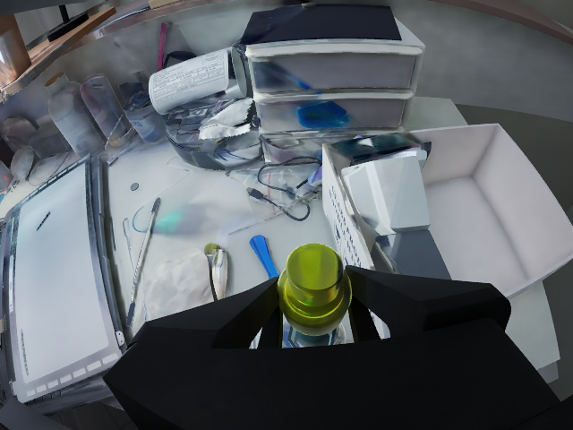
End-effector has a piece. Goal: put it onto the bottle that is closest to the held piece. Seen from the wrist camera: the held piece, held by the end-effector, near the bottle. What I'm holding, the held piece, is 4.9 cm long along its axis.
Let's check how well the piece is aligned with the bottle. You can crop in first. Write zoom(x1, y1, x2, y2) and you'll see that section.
zoom(230, 240, 420, 430)
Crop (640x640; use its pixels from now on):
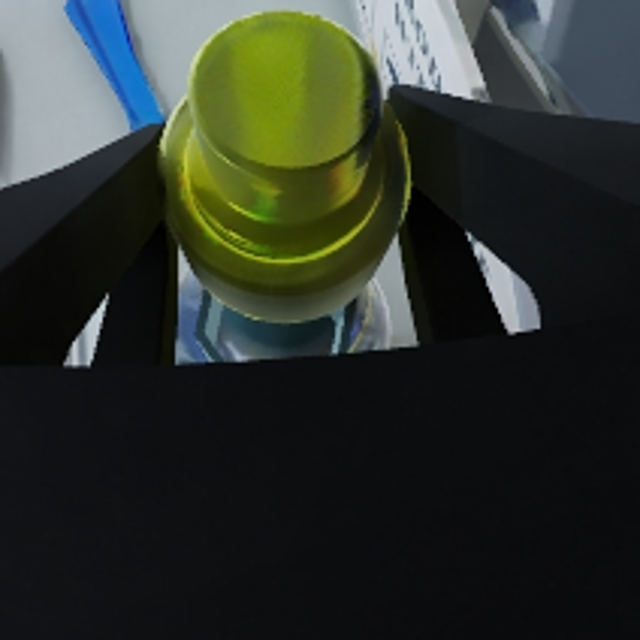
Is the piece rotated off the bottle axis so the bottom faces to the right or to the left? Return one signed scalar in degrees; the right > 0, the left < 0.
0.2
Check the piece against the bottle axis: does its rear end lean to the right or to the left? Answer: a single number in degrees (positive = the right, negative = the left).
-0.2
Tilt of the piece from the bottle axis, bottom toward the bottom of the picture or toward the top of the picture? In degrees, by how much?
up, 2.4°
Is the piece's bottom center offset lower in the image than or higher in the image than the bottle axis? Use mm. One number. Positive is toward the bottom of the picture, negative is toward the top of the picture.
-11.2
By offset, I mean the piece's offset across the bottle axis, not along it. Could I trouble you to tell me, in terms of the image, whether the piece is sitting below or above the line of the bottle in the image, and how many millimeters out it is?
Above, 11.2 mm
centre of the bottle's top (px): (276, 318)
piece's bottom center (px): (282, 217)
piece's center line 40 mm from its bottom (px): (285, 123)
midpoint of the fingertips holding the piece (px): (280, 151)
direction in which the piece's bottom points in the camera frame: [0.08, 0.52, 0.85]
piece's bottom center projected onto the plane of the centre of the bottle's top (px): (281, 243)
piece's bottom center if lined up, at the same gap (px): (276, 300)
